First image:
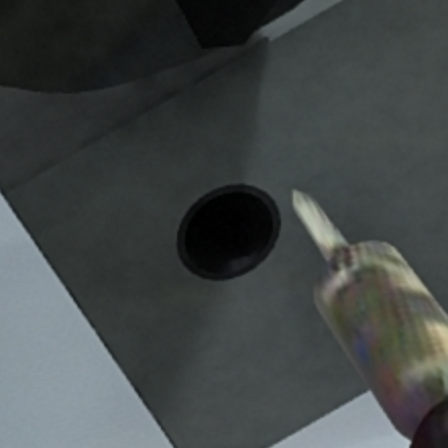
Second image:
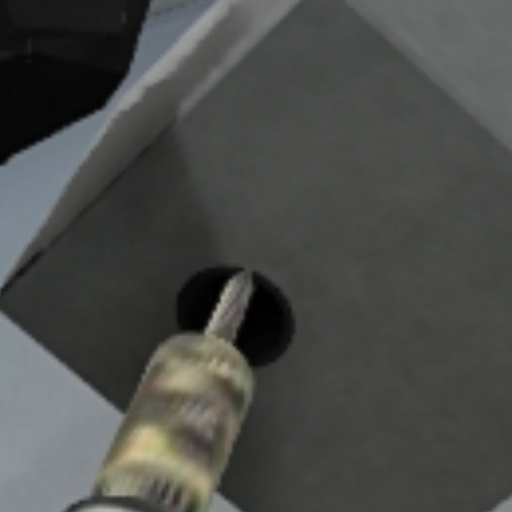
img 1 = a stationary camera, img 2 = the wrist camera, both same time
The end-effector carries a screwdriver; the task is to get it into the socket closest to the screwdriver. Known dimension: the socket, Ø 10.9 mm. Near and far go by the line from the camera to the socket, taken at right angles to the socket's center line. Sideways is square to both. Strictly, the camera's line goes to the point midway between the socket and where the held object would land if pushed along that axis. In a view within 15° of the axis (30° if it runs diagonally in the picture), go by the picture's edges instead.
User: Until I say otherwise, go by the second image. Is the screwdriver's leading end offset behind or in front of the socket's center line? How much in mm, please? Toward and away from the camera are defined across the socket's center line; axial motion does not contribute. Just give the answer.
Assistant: in front, 9.3 mm
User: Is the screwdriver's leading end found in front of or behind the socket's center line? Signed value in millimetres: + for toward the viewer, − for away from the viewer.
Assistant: 9.3
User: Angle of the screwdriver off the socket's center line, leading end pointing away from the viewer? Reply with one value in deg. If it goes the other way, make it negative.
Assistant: -1
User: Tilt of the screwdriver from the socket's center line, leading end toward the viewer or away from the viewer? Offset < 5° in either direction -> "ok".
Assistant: ok
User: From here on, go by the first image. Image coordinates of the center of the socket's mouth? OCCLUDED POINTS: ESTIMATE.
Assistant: (229, 233)
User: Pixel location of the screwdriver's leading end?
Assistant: (292, 188)
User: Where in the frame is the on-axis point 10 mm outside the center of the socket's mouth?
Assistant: (259, 279)
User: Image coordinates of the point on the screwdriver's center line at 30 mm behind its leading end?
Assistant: (405, 347)
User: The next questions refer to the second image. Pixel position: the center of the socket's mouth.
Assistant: (234, 318)
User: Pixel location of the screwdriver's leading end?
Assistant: (248, 267)
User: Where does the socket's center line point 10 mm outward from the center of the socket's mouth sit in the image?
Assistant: (211, 371)
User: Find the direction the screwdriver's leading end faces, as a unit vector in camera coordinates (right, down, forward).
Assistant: [0.18, -0.46, 0.87]
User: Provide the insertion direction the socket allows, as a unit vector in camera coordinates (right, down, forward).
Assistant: [0.18, -0.43, 0.88]
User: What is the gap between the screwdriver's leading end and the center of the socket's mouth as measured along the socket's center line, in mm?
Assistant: 3.9 mm
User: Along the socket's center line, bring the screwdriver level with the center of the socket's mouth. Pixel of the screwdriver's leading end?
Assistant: (257, 248)
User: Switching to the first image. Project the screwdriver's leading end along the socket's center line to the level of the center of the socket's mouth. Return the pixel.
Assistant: (280, 172)
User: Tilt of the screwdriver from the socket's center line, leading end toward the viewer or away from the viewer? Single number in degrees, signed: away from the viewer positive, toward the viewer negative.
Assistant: -1
